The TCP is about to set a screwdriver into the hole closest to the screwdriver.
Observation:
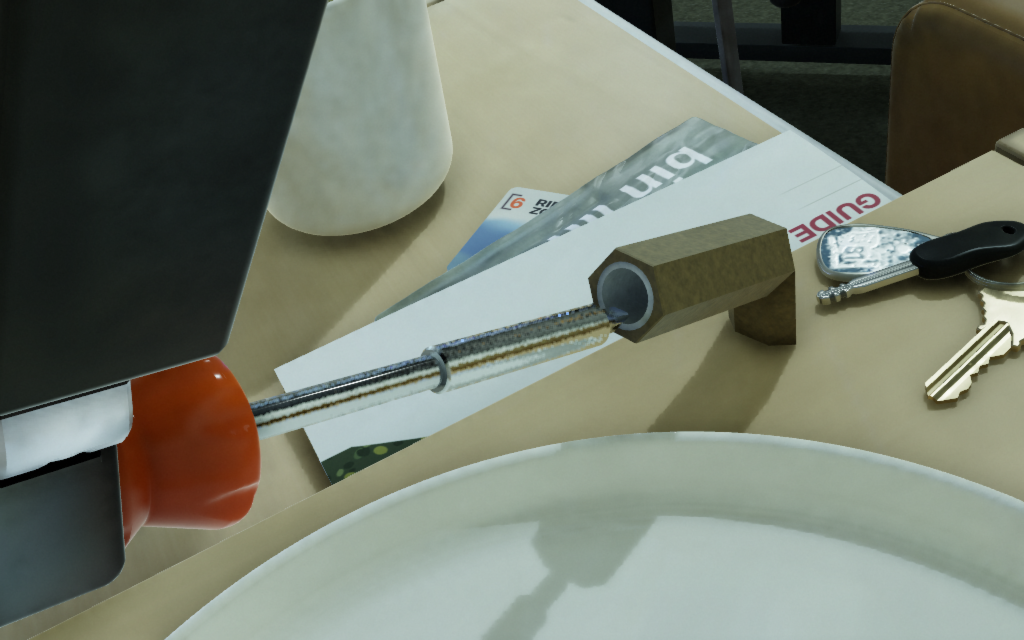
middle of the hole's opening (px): (624, 296)
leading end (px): (627, 315)
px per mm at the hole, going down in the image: 4.4
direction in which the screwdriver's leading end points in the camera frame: [0.72, -0.19, 0.67]
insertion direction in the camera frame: [0.67, -0.20, 0.72]

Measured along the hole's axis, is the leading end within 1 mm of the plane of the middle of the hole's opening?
yes
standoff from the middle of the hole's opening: 0.3 mm
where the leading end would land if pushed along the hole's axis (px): (628, 315)
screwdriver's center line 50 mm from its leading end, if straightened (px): (474, 365)

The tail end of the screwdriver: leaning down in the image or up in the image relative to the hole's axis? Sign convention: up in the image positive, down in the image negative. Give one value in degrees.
2

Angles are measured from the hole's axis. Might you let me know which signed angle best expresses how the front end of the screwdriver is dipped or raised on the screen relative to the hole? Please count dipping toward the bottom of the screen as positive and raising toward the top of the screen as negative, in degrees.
+2°

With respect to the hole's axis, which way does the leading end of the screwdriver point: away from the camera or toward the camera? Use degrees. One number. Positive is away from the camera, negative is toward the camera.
-3

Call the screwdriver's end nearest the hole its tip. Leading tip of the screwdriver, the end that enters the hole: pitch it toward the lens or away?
Away

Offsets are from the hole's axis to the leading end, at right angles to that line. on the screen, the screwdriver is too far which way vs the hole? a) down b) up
a

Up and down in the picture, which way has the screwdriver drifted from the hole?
Down
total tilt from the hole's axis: 4 degrees
